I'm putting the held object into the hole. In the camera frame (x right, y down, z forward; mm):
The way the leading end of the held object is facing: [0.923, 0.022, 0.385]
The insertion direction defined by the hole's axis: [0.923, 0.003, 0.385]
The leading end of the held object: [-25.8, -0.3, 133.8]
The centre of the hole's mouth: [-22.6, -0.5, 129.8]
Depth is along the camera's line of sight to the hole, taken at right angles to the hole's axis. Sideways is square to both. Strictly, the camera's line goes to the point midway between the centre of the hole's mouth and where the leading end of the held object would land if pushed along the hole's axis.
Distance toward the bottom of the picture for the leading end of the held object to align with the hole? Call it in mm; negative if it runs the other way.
-0.3
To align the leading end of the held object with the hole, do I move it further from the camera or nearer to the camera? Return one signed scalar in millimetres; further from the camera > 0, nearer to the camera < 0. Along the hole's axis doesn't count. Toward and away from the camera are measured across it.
-4.9
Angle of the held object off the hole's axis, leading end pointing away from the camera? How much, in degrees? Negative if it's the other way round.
0
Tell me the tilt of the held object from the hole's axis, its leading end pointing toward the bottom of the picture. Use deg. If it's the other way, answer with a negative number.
1
